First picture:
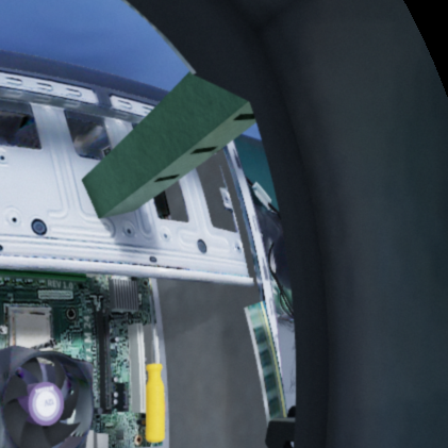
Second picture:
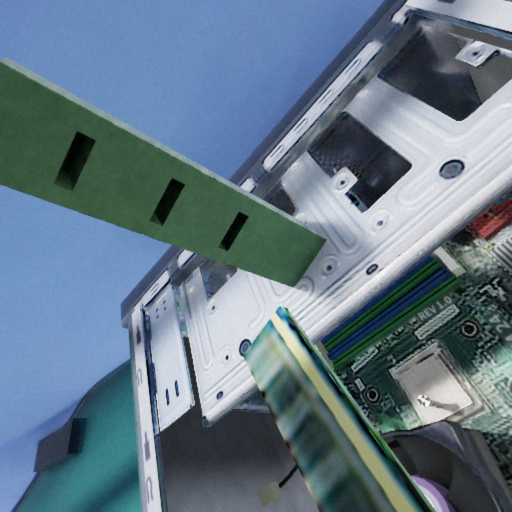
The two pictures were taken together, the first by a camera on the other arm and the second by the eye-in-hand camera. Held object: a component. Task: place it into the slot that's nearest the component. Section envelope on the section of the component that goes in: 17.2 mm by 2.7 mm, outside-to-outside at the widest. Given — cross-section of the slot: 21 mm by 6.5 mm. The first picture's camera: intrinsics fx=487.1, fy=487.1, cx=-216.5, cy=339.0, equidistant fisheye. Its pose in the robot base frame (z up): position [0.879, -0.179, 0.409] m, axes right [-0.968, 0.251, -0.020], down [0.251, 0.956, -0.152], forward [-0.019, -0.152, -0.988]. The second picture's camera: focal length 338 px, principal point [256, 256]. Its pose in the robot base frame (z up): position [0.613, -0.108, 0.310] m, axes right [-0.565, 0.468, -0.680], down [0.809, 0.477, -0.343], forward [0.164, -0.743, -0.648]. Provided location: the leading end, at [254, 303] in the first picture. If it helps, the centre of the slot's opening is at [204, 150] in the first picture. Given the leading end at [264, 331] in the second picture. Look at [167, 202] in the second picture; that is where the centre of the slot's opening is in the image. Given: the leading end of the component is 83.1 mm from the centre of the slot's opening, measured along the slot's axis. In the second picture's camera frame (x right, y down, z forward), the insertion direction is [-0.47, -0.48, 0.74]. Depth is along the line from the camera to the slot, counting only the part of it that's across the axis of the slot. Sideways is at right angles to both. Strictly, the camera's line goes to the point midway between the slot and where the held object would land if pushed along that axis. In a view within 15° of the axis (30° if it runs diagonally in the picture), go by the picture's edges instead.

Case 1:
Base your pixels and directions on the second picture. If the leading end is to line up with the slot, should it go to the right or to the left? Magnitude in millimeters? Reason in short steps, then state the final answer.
Leading end at [264, 331], slot at [167, 202]
Gap along the axis ≈ 83.1 mm
Pushed straight in, it lands at [172, 210]
Its miss has a component of 4.2 px to the right
Scale that way ≈ 2.3 px/mm
Offset = 4.2 / 2.3 = 1.8 mm
So: 1.8 mm left
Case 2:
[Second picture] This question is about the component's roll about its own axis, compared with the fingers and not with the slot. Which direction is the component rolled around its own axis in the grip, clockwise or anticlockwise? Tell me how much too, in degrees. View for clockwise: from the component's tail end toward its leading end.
1° clockwise
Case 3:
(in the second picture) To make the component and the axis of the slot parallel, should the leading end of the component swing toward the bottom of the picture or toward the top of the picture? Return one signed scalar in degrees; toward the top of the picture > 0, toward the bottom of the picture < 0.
-2
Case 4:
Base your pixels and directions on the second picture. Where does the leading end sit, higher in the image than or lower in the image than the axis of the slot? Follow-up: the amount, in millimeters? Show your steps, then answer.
Leading end at [264, 331], slot at [167, 202]
Gap along the axis ≈ 83.1 mm
Pushed straight in, it lands at [172, 210]
Its miss has a component of 8.4 px toward the bottom of the picture
Scale that way ≈ 2.13 px/mm
Offset = 8.4 / 2.13 = 3.9 mm
So: 3.9 mm lower
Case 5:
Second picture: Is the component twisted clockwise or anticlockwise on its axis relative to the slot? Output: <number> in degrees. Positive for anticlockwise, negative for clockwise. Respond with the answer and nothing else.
-1
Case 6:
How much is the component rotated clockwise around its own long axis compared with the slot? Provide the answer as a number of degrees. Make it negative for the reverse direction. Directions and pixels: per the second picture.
1
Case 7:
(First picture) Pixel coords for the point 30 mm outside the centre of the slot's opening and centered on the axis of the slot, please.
[227, 202]
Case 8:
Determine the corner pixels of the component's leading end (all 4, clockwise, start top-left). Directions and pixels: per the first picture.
[243, 307], [247, 306], [264, 300], [260, 301]
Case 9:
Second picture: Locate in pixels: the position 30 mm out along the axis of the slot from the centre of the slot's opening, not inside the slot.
[189, 232]
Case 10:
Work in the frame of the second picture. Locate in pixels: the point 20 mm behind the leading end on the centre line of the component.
[303, 396]
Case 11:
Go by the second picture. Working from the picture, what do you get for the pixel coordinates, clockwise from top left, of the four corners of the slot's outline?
[171, 178], [185, 184], [162, 225], [149, 220]
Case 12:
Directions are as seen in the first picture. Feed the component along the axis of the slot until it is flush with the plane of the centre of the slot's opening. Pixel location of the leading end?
[198, 153]
